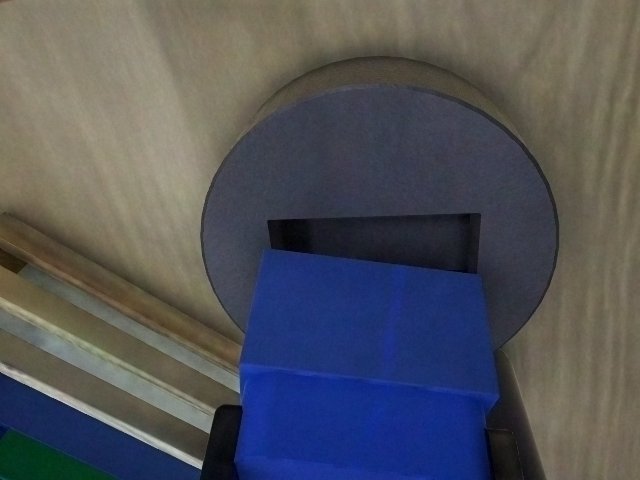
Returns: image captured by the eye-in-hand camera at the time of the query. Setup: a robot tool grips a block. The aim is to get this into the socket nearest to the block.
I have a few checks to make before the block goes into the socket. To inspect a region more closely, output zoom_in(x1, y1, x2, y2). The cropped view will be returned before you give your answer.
zoom_in(150, 100, 530, 480)
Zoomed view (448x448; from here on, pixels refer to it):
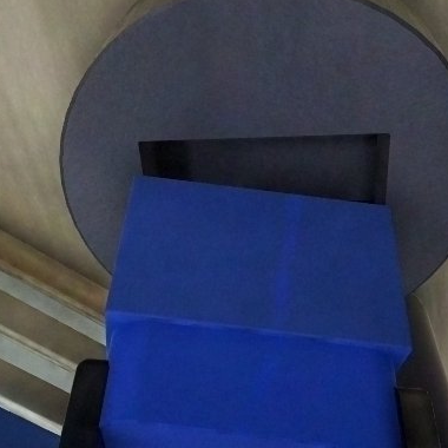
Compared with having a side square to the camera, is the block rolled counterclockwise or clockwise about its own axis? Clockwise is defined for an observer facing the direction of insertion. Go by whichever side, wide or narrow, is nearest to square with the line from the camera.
clockwise
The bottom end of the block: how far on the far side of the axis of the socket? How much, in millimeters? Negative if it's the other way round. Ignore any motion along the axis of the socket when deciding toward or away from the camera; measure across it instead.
5.8
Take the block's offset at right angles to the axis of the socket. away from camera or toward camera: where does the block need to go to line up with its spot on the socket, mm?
toward camera, 5.8 mm
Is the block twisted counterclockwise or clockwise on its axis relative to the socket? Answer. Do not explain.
clockwise
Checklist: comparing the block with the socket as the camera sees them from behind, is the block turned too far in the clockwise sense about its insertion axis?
Yes
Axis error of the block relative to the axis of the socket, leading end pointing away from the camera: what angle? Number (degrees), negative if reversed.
-15
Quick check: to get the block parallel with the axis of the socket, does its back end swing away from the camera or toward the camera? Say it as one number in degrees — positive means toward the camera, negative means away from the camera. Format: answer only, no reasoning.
15
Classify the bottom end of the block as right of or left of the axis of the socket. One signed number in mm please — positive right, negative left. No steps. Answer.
-2.5
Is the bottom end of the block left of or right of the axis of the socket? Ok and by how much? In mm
left, 2.5 mm
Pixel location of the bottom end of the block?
(252, 229)
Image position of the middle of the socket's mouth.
(263, 190)
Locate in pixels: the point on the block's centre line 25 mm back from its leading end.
(249, 314)
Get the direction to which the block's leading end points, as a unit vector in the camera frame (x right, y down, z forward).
[0.08, -0.71, 0.70]
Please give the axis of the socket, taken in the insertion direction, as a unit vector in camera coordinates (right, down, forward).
[0.09, -0.51, 0.85]
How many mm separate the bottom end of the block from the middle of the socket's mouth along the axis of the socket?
9.7 mm
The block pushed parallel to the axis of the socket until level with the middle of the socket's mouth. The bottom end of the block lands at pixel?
(253, 208)
